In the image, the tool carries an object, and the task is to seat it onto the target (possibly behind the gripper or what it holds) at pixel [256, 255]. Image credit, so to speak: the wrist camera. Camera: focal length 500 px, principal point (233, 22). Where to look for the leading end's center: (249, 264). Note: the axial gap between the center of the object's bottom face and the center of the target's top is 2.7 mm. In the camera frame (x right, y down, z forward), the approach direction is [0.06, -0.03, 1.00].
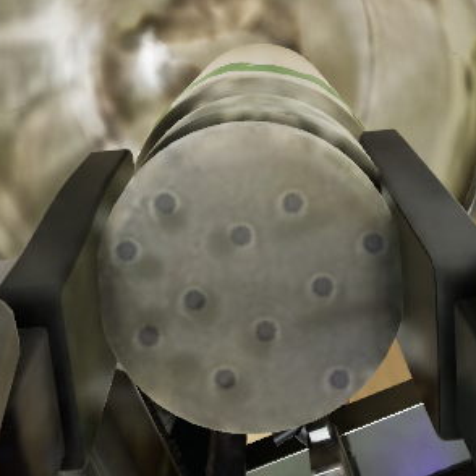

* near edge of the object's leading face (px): (255, 118)
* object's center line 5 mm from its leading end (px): (251, 285)
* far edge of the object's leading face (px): (244, 408)
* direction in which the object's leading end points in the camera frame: [0.00, -0.03, 1.00]
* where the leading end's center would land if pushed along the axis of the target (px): (250, 254)

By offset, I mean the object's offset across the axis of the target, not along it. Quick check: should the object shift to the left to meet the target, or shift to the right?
It should shift to the right.
